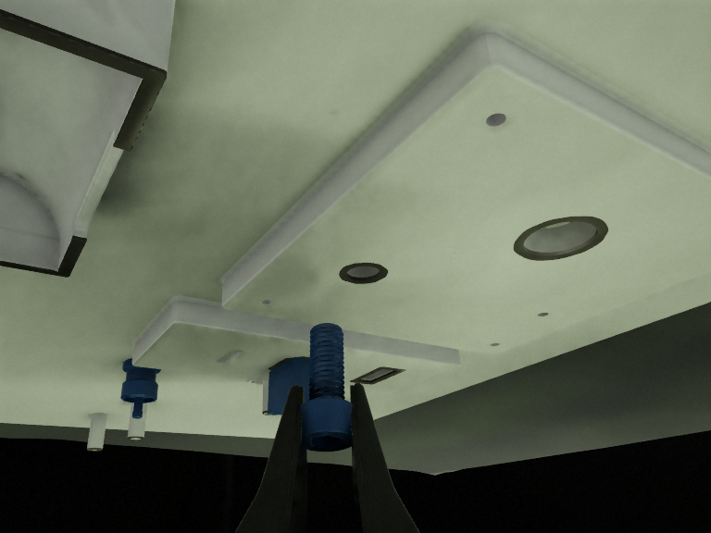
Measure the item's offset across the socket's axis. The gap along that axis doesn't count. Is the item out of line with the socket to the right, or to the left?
left
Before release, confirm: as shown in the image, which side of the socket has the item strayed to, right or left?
Left
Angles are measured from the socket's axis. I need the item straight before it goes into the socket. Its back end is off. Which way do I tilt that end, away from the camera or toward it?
Away from the camera.
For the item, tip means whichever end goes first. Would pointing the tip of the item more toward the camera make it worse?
No
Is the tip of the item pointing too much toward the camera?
No
